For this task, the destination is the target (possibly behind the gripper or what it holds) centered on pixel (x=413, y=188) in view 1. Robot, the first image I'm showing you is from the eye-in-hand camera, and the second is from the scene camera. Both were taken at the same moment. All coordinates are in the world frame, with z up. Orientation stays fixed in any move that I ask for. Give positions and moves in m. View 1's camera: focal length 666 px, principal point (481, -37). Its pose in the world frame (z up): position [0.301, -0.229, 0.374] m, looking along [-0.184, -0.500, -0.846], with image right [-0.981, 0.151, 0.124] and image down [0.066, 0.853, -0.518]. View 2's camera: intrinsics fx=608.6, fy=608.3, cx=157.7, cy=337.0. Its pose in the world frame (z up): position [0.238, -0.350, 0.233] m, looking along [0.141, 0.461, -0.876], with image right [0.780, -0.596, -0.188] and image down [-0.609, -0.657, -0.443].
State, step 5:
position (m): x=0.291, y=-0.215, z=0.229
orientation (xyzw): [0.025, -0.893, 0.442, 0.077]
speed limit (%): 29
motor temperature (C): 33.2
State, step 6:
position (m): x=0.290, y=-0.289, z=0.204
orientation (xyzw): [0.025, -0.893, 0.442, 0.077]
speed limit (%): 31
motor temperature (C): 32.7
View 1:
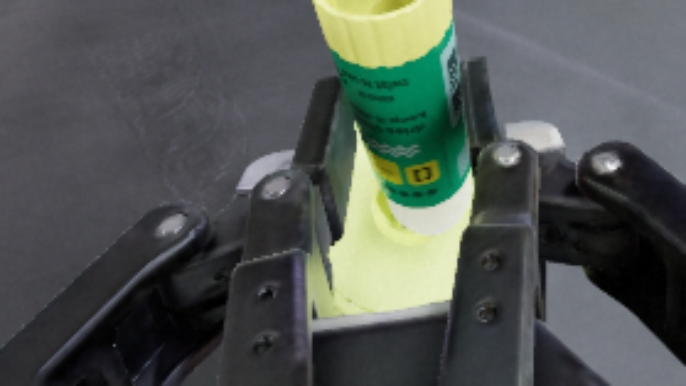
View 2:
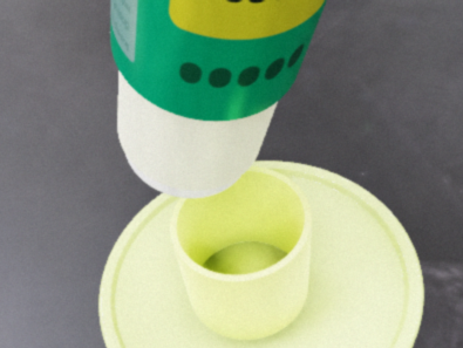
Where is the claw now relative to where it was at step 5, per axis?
x=-0.001, y=-0.074, z=-0.025
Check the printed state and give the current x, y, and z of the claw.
x=0.290, y=-0.289, z=0.204
